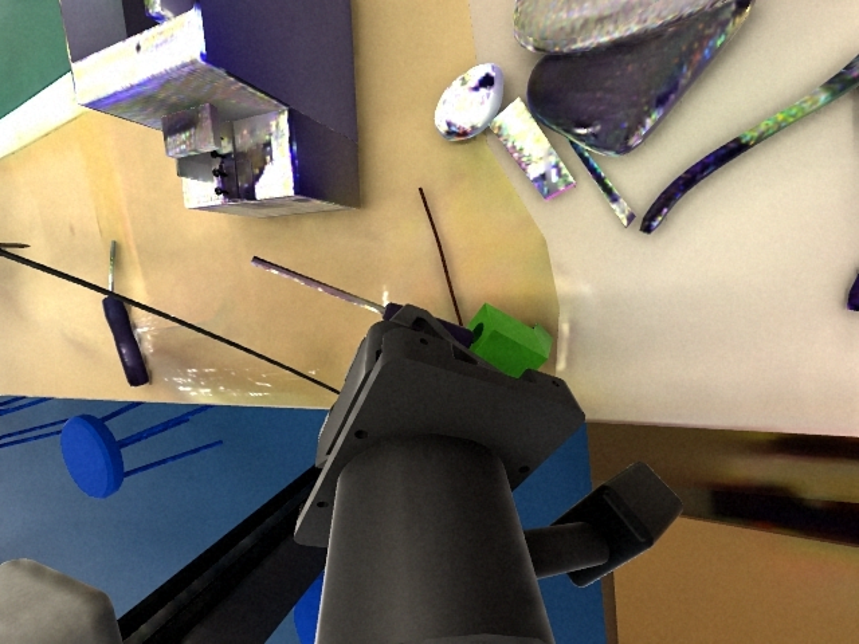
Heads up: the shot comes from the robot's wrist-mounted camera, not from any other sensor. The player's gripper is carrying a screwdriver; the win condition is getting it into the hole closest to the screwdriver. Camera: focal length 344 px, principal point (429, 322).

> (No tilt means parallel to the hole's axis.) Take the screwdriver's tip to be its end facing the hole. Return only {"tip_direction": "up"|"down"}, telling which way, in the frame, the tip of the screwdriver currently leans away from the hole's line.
{"tip_direction": "up"}
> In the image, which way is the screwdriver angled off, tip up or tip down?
Tip up
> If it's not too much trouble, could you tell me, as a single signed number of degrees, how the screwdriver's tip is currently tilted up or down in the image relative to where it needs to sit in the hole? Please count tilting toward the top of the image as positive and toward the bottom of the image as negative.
+7°
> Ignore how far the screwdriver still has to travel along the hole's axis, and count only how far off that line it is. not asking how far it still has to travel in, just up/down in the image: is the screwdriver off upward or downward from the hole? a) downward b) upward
a
